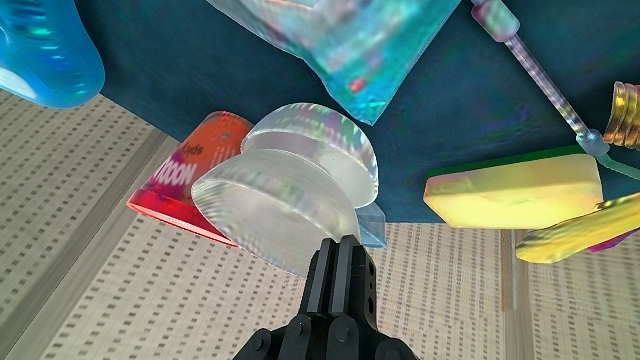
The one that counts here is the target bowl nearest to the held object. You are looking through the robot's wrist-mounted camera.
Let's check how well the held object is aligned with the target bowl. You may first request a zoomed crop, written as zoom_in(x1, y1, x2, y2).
zoom_in(190, 30, 450, 290)
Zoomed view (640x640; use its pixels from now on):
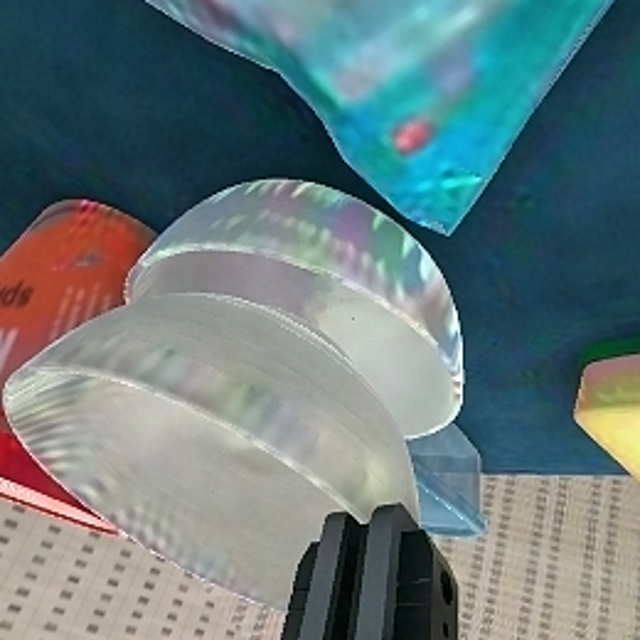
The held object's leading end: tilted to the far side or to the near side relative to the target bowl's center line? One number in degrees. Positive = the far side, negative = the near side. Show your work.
If it were straight, the held object would be seen about 67° from end-on
It's seen about 56° from end-on
Its rear end leans 67 - 56 = 11° to the near side, so its leading end points to the far side
Answer: 11
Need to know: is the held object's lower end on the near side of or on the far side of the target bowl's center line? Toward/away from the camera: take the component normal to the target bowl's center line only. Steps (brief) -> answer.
Leading end at (285, 370), target bowl at (287, 363)
Gap along the axis ≈ 7.3 mm
Pushed straight in, it lands at (293, 351)
Its miss has a component of 13.2 px to the near side
Scale that way ≈ 1.21 px/mm
Offset = 13.2 / 1.21 = 10.9 mm
Answer: near side
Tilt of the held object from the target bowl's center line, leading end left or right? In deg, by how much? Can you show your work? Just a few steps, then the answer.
Leading end at (285, 370)
50 mm back along its center line: (207, 498)
If it were straight, that would be at (229, 517)
The difference has a component of 26.5 px left
At about 3.53 px/mm, that's 26.5 / 3.53 = 7.5 mm
Its rear end leans asin(7.5 / 50) = 9° that way, so its leading end points right
Answer: right, 9 deg
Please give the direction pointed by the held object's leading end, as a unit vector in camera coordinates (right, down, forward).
[0.40, -0.71, 0.58]
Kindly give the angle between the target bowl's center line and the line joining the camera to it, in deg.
66 deg
